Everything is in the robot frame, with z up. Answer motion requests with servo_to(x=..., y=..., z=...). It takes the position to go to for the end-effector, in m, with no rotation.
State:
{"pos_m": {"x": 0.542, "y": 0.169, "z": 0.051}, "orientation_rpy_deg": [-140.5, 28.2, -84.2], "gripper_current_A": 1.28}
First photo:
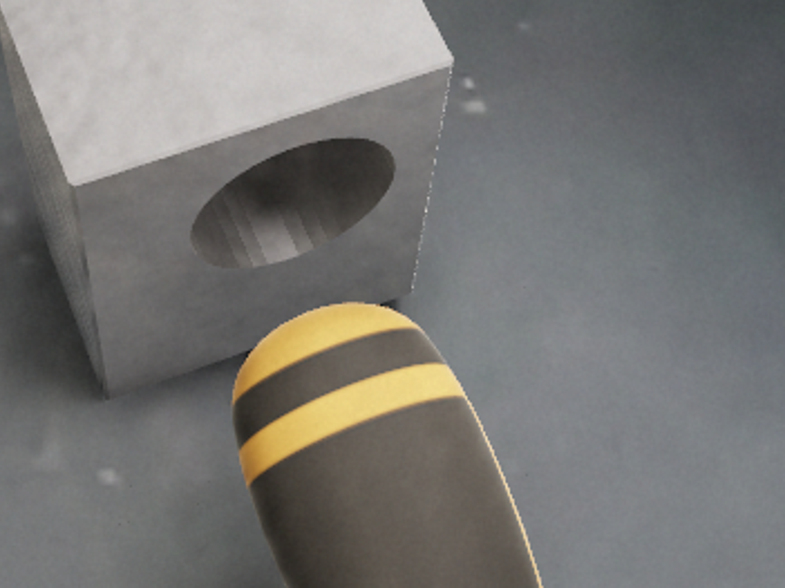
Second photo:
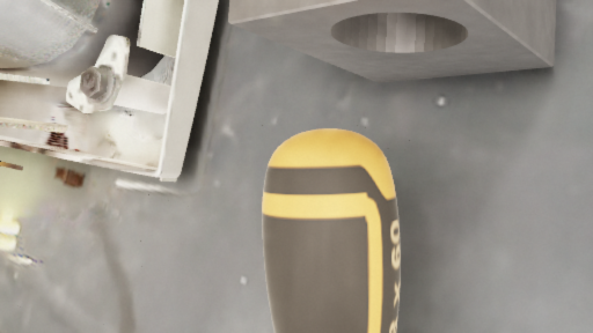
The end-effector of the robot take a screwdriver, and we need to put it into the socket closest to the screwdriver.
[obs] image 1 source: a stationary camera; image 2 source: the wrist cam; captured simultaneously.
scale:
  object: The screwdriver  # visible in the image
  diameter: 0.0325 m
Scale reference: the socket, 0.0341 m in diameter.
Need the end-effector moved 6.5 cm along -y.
servo_to(x=0.542, y=0.104, z=0.051)

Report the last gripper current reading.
1.28 A
